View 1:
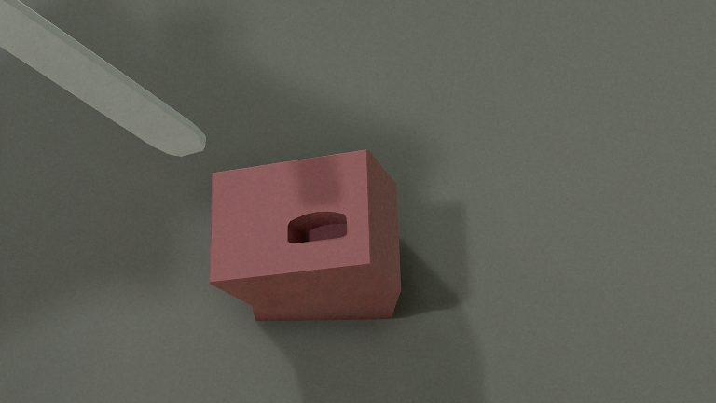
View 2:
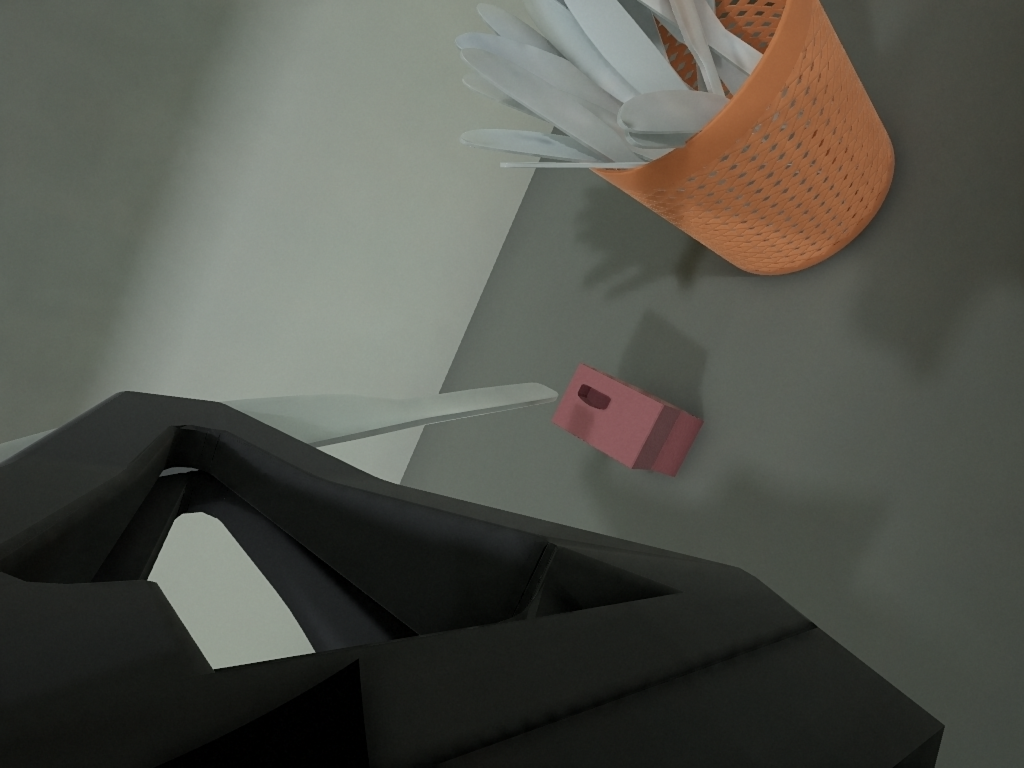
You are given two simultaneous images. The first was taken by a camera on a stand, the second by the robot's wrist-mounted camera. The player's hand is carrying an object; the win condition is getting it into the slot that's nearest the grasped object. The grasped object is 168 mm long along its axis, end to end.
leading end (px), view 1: (192, 148)
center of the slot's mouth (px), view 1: (316, 226)
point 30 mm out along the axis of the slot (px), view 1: (270, 187)
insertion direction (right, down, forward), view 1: [0.31, 0.31, 0.90]
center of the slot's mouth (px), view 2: (593, 397)
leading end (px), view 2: (548, 390)
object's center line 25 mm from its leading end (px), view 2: (521, 394)
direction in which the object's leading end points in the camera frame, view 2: [0.40, -0.04, 0.91]
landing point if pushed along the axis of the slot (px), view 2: (604, 406)
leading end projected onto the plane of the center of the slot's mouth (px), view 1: (291, 226)
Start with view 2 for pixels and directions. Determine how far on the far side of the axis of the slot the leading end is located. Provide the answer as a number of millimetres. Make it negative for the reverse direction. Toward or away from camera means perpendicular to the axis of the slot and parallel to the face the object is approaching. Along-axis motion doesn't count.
-6.6
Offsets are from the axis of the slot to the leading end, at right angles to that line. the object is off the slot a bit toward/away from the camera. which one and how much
toward, 6.6 mm
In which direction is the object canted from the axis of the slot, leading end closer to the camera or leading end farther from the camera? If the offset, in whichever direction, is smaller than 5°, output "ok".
farther
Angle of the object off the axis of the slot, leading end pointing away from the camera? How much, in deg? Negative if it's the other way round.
10.0
